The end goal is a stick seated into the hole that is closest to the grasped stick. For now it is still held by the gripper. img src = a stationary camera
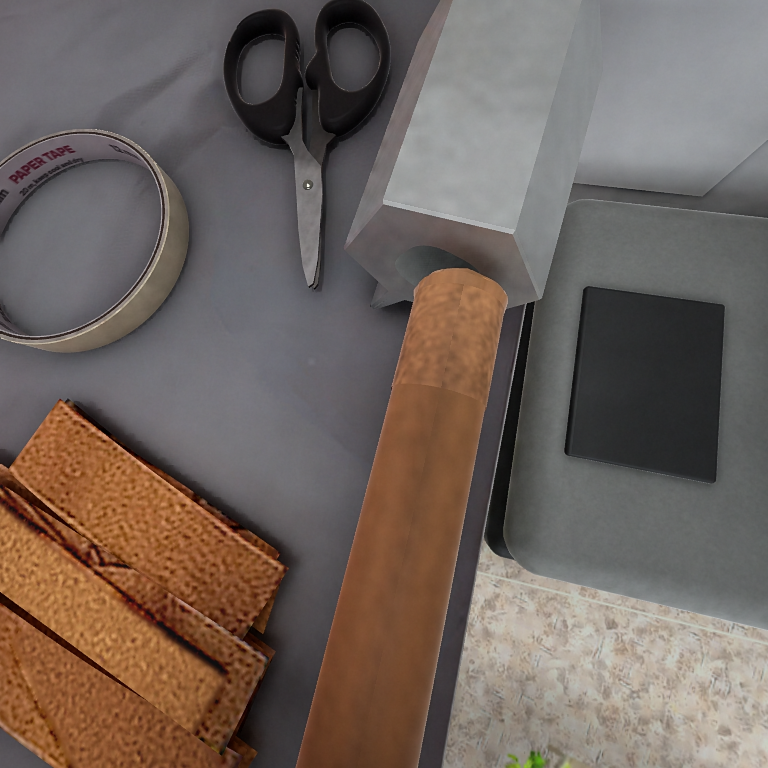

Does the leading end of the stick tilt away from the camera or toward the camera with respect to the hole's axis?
Away
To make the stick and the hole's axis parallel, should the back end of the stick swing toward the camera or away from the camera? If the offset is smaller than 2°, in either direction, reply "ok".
Away
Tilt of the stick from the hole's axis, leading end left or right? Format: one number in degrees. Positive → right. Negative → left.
-3.7
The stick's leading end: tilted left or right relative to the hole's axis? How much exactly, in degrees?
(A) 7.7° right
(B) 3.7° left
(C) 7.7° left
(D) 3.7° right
B
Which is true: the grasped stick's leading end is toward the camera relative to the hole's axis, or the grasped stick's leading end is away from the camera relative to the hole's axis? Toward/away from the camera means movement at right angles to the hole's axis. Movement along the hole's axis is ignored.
Toward
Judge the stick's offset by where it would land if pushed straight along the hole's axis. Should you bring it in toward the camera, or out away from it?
Out away from it
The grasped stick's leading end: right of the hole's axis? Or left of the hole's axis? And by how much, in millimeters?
Right, 5.8 mm
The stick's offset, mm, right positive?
5.8 mm
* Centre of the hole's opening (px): [438, 274]
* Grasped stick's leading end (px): [460, 292]
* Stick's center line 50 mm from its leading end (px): [403, 550]
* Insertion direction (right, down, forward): [0.31, -0.94, 0.14]
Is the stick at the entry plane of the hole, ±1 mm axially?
No
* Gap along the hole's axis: 6.0 mm
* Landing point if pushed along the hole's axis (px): [468, 266]
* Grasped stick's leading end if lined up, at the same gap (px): [430, 298]
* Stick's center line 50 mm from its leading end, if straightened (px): [386, 538]
